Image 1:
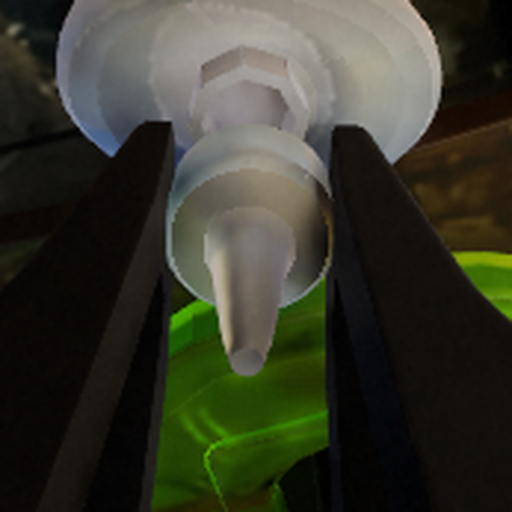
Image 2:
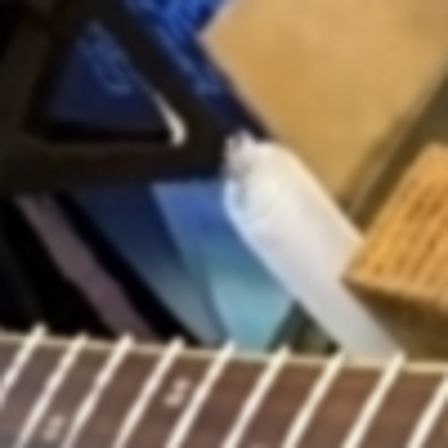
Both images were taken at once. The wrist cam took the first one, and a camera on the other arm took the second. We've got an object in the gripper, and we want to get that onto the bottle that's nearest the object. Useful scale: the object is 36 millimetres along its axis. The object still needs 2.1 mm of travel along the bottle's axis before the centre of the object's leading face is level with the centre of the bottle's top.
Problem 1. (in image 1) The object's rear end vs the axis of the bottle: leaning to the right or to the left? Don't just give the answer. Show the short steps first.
Leading end at [250, 200]
30 mm back along its center line: [247, 330]
If it were straight, that would be at [260, 348]
The difference has a component of 11.8 px to the left
At about 13.27 px/mm, that's 11.8 / 13.27 = 0.9 mm
Its rear end leans asin(0.9 / 30) = 2° that way, so its leading end points to the right
Answer: Left
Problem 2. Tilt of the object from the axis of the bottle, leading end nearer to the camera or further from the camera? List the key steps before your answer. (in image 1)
Leading end at [250, 200]
30 mm back along its center line: [247, 330]
If it were straight, that would be at [260, 348]
The difference has a component of 18.6 px nearer to the camera
At about 10.96 px/mm, that's 18.6 / 10.96 = 1.7 mm
Its rear end leans asin(1.7 / 30) = 3° that way, so its leading end points further from the camera
Answer: Further
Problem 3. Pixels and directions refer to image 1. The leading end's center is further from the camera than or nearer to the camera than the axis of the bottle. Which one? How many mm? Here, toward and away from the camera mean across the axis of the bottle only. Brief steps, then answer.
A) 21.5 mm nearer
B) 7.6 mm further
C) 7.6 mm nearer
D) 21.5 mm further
Image 1: leading end at [250, 200], bottle at [248, 123]
Image 2: leading end at [211, 162], bottle at [232, 147]
Let g be the gap along the axis, d the offset away from image 1's camera, and s the offset to the right in image 1
s ≈ -0.3 mm
In image 1 it looks 7.9 mm out along the axis: 0.33 g + 0.94 d = 7.9
In image 2 it looks 1.8 mm out along the axis: 0.93 g - 0.04 d - 0.35 s = 1.8
Solving: g = 2.2 mm, d = 7.6 mm
Answer: B
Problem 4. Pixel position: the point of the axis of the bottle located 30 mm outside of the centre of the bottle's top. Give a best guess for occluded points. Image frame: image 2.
[172, 70]
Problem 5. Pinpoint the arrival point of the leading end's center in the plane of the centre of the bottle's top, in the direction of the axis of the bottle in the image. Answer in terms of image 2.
[215, 167]
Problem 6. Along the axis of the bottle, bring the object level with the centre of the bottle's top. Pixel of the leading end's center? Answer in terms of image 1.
[250, 192]
